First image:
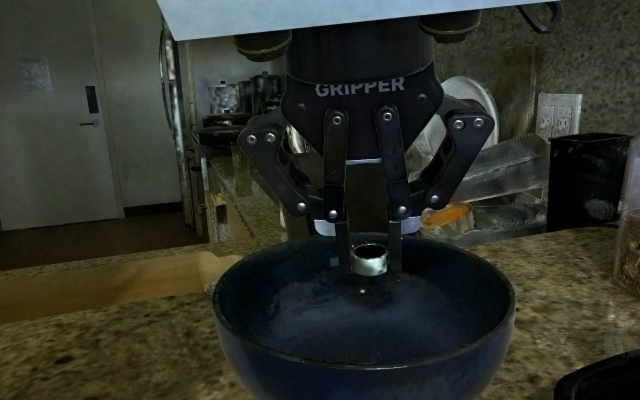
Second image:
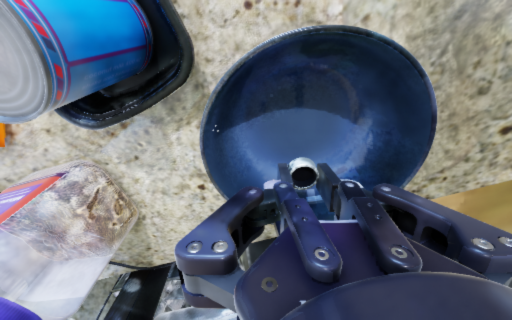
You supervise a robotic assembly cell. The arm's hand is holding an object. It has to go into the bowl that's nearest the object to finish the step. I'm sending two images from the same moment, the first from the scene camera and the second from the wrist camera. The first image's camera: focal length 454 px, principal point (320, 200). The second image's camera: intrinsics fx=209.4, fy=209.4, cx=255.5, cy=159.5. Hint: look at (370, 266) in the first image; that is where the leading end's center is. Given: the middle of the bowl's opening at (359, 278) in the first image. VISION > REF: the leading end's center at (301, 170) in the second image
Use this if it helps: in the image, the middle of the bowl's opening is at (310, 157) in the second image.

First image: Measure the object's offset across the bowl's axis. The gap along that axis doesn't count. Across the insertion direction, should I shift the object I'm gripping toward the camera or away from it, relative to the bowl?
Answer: I should shift it toward the camera.
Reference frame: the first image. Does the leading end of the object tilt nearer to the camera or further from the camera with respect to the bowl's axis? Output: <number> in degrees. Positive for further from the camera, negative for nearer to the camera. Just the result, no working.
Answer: 5
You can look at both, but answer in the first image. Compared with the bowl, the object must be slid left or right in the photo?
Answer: Left
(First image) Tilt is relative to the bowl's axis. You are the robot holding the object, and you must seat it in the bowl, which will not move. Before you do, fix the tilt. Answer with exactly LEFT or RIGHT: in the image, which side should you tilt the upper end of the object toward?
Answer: RIGHT
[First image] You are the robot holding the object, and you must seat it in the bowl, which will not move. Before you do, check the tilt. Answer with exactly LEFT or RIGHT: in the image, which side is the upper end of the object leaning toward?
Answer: LEFT
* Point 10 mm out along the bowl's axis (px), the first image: (359, 263)
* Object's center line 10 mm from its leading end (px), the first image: (369, 252)
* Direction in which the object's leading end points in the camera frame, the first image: [0.09, 0.94, 0.34]
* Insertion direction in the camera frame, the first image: [0.04, 0.97, 0.25]
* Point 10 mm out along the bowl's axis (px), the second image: (312, 164)
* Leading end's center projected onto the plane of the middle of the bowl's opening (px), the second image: (300, 167)
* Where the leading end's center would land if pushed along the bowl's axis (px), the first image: (370, 271)
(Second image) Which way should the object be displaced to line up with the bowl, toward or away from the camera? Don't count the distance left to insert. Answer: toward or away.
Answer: toward
